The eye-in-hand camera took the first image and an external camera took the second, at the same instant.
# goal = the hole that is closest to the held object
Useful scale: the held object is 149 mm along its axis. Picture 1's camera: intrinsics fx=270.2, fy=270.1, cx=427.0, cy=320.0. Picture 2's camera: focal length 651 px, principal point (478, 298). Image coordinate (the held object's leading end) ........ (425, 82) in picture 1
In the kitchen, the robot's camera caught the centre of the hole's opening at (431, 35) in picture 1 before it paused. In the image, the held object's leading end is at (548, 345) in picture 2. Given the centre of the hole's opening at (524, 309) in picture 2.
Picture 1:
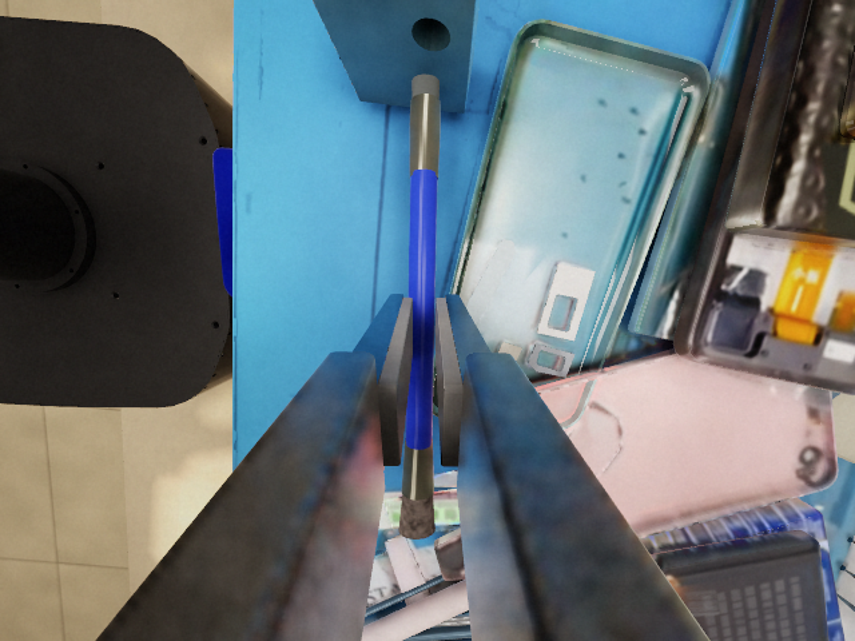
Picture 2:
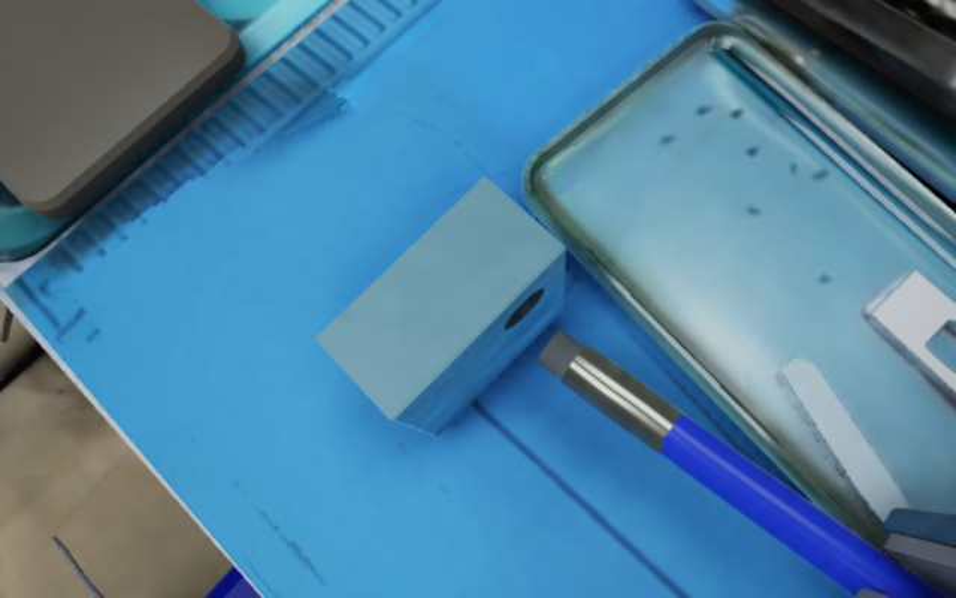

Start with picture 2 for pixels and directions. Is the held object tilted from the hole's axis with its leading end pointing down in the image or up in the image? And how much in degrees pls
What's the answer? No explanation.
Down, 8°

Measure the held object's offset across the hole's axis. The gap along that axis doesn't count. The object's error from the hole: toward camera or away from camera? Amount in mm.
Away from camera, 6 mm.

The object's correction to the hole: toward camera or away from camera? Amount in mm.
Toward camera, 6 mm.
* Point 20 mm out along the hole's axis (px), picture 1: (420, 114)
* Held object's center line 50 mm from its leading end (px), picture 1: (422, 250)
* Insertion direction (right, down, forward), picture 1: [0.15, -0.98, -0.13]
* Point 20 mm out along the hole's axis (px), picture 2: (603, 383)
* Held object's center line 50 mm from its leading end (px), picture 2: (780, 512)
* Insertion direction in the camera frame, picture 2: [-0.70, -0.66, 0.27]
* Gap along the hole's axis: 7 mm
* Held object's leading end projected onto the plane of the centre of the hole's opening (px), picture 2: (522, 320)
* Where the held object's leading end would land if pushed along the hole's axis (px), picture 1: (429, 55)

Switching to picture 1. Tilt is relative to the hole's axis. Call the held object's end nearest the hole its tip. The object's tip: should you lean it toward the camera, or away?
toward

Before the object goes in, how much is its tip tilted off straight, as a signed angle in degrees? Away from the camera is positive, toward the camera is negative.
+3°
